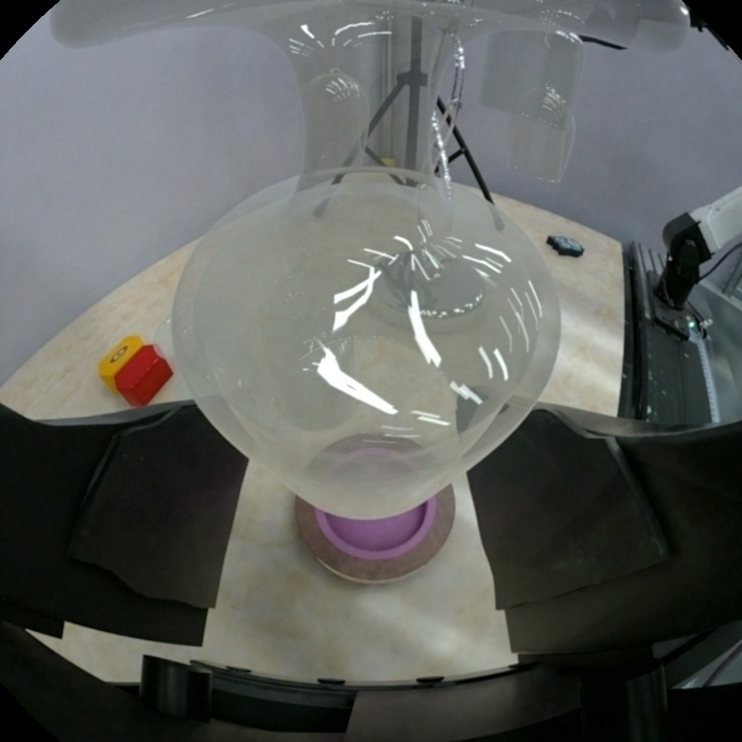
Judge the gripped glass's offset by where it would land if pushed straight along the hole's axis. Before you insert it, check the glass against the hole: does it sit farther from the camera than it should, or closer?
Closer
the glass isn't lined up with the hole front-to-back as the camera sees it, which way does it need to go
back, away from the camera
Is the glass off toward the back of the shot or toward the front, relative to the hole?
Toward the front
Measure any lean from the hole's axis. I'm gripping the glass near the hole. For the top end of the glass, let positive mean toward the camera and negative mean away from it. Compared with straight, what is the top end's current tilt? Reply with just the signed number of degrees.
13
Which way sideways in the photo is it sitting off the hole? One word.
left
